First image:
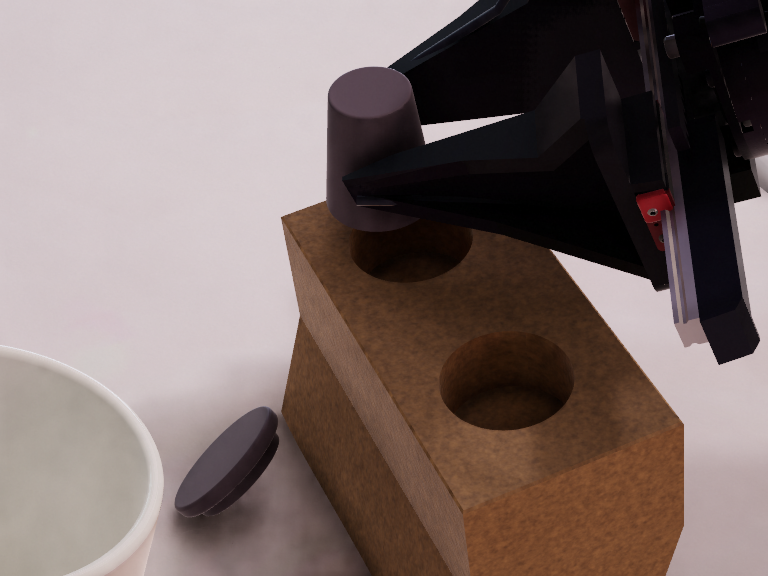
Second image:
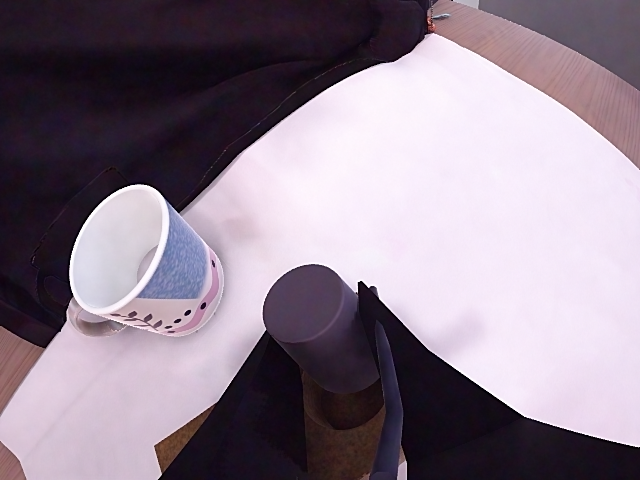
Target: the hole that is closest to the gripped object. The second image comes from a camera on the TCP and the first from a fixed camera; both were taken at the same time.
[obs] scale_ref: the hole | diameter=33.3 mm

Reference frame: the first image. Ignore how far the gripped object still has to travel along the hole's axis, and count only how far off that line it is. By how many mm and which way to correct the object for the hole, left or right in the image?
6.1 mm right

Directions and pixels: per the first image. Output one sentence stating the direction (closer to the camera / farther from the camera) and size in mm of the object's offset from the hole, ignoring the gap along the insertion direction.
The object is 7.3 mm farther from the camera.

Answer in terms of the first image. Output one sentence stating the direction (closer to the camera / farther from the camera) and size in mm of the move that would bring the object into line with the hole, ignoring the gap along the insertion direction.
Move it 7.3 mm closer to the camera.

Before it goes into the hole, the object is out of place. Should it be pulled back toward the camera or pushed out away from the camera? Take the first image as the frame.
Pulled back
